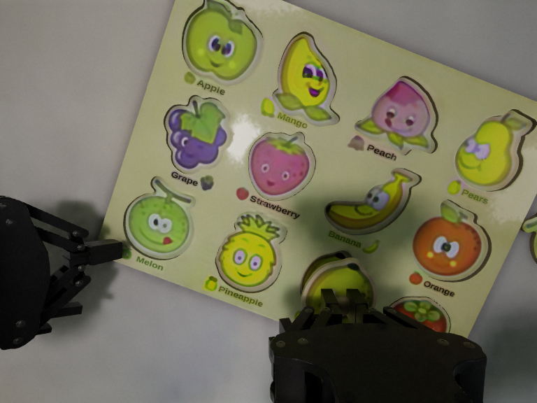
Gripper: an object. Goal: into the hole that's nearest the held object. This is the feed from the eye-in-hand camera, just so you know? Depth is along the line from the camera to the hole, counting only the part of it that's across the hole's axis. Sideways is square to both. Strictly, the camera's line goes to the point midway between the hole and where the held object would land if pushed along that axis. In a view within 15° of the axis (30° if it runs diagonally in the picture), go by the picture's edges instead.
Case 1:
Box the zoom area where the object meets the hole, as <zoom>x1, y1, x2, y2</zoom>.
<zoom>250, 220, 430, 400</zoom>
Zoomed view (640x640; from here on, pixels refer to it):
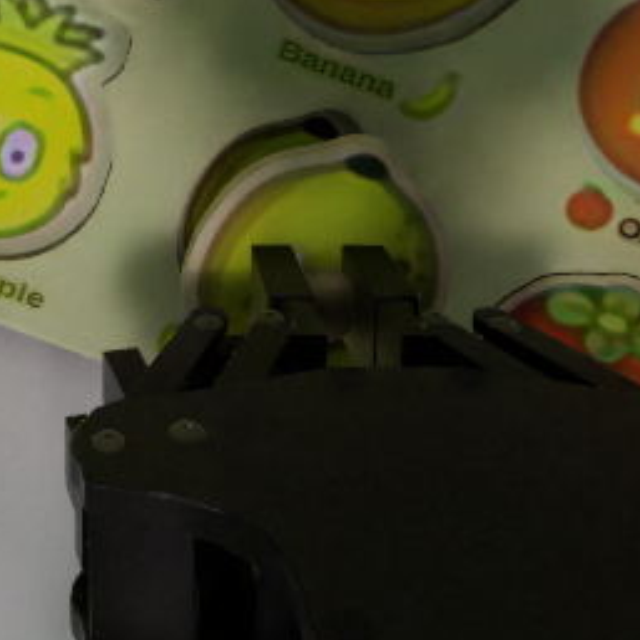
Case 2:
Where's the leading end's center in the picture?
(312, 273)
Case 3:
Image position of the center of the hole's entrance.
(293, 236)
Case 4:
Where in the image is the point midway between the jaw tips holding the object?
(316, 289)
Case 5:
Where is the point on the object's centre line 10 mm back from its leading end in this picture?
(324, 301)
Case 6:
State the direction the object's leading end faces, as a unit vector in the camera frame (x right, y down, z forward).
[0.02, -0.19, 0.98]
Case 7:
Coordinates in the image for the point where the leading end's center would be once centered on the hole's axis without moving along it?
(328, 300)
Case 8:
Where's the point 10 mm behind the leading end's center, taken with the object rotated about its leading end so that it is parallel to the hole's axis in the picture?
(325, 297)
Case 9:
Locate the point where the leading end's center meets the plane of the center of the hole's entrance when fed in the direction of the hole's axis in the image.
(280, 212)
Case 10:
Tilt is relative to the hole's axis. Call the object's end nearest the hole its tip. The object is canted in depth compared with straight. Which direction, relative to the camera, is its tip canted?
Toward the camera
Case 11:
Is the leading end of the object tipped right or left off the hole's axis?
right
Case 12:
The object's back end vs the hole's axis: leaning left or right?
left
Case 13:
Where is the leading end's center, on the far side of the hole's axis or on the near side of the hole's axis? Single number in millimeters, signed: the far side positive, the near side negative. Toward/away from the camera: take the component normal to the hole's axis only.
-6
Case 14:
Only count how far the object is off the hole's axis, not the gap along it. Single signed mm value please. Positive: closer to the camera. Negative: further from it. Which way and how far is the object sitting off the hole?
6
